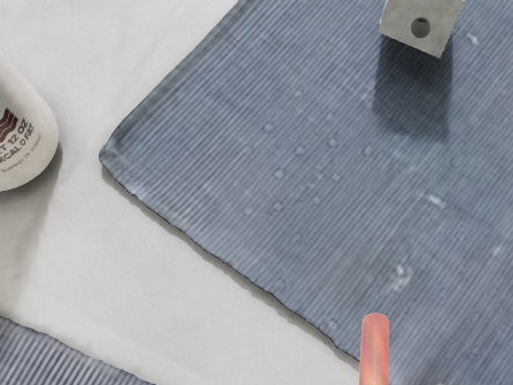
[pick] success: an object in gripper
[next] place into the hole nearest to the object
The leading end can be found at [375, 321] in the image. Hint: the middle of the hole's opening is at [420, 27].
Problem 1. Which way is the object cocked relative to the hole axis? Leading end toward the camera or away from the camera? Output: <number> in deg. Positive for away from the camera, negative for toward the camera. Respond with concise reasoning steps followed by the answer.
If it were straight, the object would be seen about 51° from end-on
It's seen about 49° from end-on
Its tail end leans 51 - 49 = 2° toward the camera, so its leading end points away from the camera
So: +2
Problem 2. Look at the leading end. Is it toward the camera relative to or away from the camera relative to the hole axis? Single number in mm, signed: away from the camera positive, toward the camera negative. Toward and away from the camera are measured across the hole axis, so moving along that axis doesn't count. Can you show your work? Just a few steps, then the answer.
Leading end at [375, 321], hole at [420, 27]
Gap along the axis ≈ 213.6 mm
Pushed straight in, it lands at [419, 33]
Its miss has a component of 5.2 px away from the camera
Scale that way ≈ 1.83 px/mm
Offset = 5.2 / 1.83 = 2.8 mm
So: +2.8
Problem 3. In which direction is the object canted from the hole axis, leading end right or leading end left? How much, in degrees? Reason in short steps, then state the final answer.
Leading end at [375, 321]
10 mm back along its center line: [374, 346]
If it were straight, that would be at [371, 346]
The difference has a component of 3.0 px right
At about 3.26 px/mm, that's 3.0 / 3.26 = 0.9 mm
Its tail end leans asin(0.9 / 10) = 5° that way, so its leading end points left
So: Left, 5°
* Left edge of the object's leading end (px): [362, 320]
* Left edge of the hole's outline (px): [410, 26]
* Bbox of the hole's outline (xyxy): [410, 17, 430, 38]
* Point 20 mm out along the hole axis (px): [418, 43]
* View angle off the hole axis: 22°
